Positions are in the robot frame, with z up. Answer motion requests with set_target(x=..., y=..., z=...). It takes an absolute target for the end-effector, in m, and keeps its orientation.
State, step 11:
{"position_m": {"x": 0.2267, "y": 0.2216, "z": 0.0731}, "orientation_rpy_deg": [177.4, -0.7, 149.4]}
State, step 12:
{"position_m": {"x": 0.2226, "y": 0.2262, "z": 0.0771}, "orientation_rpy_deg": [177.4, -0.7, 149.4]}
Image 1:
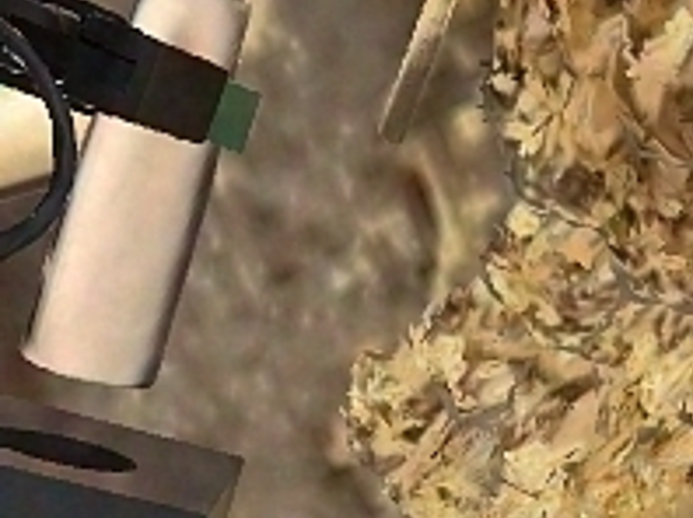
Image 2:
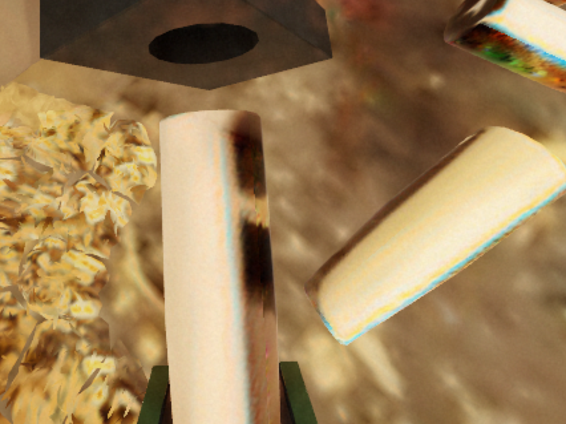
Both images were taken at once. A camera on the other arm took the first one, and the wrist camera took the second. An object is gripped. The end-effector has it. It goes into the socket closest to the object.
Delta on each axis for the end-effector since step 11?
{"x": -0.0041, "y": 0.0046, "z": 0.0040}
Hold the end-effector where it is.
set_target(x=0.2226, y=0.2262, z=0.0771)
